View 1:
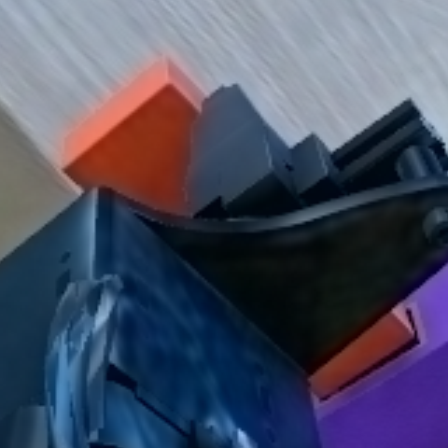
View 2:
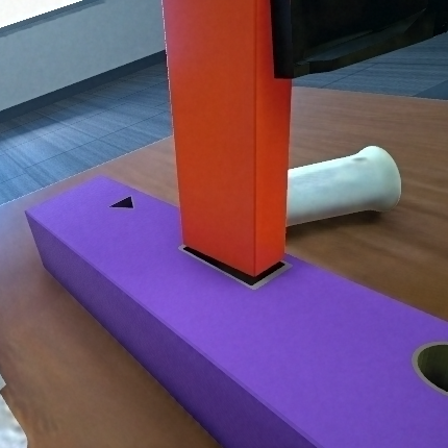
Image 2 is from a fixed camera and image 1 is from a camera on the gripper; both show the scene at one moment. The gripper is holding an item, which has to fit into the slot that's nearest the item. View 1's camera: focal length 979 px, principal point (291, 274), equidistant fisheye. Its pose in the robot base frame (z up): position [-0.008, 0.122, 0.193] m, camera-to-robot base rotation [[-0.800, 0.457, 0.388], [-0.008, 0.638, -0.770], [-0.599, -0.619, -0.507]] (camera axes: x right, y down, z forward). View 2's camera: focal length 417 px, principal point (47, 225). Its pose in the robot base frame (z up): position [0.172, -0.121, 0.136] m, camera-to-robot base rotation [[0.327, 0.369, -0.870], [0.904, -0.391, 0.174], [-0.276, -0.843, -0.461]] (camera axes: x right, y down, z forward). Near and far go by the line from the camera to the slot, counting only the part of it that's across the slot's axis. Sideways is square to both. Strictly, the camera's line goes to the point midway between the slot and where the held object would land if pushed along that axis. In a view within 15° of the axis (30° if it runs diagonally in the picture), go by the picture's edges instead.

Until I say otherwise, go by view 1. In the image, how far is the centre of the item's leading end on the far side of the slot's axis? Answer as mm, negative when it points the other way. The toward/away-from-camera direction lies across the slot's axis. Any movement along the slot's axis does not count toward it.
-0.1
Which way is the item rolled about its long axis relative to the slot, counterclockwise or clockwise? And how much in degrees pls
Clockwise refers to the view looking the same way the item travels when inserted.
3° counterclockwise
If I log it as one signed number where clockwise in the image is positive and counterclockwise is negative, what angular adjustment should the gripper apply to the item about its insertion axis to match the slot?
3°
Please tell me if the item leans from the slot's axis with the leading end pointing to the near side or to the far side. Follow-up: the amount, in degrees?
4° to the far side
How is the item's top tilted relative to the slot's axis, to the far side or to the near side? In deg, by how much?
4° to the near side
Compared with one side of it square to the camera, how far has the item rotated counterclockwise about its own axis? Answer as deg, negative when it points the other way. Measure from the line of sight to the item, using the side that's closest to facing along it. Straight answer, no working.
-19
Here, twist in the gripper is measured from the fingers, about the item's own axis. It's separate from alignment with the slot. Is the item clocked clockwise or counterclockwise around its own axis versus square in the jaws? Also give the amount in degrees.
1° counterclockwise
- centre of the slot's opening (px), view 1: (365, 355)
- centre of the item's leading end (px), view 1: (361, 351)
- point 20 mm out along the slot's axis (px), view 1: (317, 305)
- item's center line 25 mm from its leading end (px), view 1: (300, 292)
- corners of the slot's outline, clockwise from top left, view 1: (315, 365), (410, 306), (420, 343), (320, 403)
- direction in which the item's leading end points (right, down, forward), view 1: [0.59, 0.58, 0.56]
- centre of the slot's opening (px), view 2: (230, 255)
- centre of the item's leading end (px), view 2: (230, 251)
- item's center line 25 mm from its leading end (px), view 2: (228, 179)
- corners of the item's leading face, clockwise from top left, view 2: (182, 244), (210, 229), (285, 258), (254, 278)
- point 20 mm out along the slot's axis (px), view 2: (225, 201)
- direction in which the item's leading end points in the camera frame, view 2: [0.22, 0.87, 0.44]
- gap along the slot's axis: 1.8 mm
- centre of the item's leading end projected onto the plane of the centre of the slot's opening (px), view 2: (230, 255)
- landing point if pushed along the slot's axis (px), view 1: (365, 355)
